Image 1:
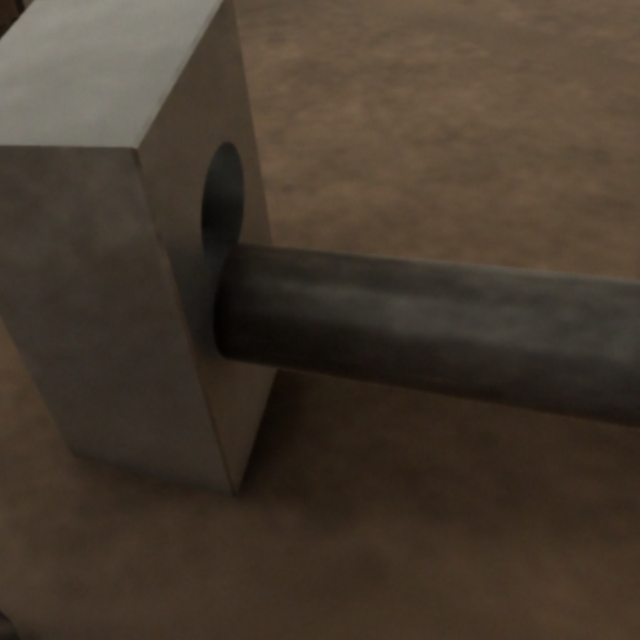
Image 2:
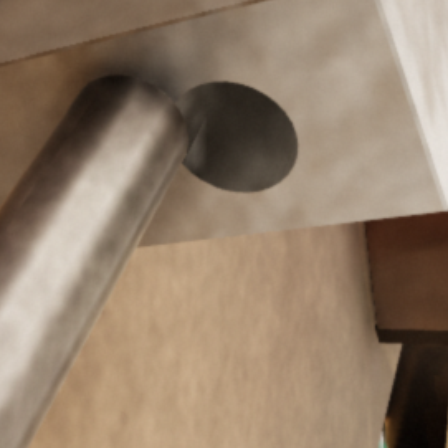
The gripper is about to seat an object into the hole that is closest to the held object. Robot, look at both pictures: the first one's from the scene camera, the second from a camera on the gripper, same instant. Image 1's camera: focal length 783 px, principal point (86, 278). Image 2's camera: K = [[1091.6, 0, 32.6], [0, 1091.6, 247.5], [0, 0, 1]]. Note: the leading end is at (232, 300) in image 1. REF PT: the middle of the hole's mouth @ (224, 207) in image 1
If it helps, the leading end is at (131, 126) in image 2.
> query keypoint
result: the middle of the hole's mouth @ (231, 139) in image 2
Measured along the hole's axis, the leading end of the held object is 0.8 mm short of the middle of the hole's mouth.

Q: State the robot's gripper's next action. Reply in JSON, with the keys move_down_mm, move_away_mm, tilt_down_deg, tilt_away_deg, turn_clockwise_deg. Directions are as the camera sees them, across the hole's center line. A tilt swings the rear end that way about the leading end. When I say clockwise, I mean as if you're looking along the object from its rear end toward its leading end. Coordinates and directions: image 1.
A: {"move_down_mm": -15.1, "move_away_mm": -6.5, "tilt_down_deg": -1, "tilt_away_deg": 1, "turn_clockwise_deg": 0}

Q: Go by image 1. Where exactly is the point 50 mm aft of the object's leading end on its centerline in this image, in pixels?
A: (579, 347)

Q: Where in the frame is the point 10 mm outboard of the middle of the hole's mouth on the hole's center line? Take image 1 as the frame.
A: (286, 211)

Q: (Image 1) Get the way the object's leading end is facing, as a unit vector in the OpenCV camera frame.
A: [-0.87, -0.12, 0.48]

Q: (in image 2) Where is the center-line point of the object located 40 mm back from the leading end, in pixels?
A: (31, 286)

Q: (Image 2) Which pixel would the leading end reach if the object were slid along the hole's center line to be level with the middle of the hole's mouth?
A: (132, 123)

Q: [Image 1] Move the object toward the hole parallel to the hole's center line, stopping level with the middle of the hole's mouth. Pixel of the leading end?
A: (228, 299)

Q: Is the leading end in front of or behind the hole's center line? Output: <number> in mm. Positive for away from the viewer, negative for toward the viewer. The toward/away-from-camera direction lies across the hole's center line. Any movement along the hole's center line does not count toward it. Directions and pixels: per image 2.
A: 6.3
